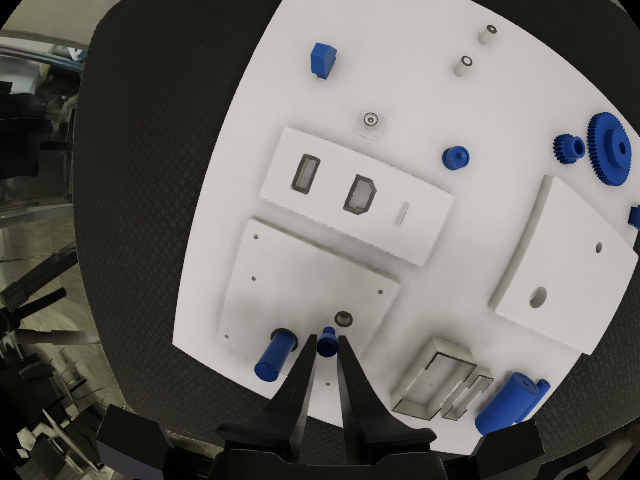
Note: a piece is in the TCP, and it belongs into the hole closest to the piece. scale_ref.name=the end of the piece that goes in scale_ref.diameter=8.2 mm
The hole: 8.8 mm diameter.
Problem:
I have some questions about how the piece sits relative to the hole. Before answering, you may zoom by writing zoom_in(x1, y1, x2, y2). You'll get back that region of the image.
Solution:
zoom_in(280, 280, 380, 380)
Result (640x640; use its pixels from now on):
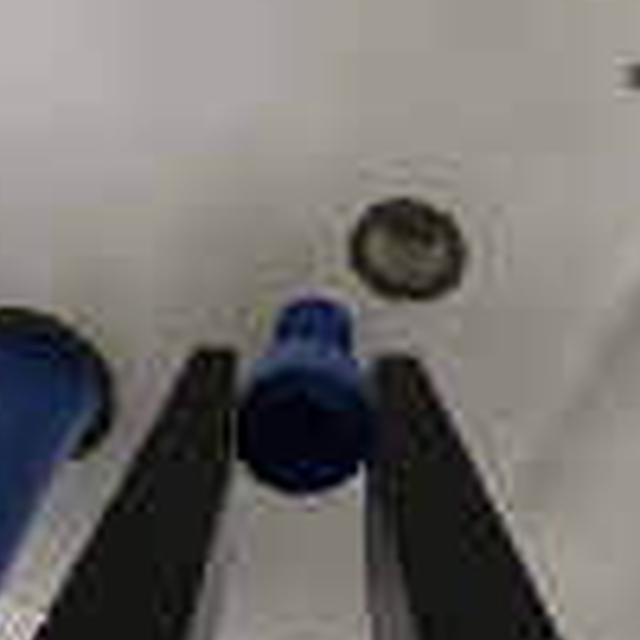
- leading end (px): (313, 332)
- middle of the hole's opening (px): (407, 252)
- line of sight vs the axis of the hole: 29 degrees
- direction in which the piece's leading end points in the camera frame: [0.07, 0.02, 1.00]
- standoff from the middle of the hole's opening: 8.9 mm
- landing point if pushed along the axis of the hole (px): (325, 291)
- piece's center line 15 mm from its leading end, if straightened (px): (290, 409)
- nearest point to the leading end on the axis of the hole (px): (398, 293)

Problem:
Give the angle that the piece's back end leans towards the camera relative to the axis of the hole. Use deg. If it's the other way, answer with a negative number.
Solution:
13

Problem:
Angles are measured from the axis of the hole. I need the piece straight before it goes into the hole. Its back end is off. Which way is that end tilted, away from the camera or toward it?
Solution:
Toward the camera.

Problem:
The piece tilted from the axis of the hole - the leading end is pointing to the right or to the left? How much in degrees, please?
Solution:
4 degrees left

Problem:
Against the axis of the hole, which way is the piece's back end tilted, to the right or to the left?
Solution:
right

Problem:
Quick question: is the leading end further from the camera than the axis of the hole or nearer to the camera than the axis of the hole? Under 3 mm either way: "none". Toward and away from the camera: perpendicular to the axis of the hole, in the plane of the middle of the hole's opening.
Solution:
further

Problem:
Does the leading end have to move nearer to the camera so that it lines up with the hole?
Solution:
yes
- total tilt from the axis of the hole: 13 degrees
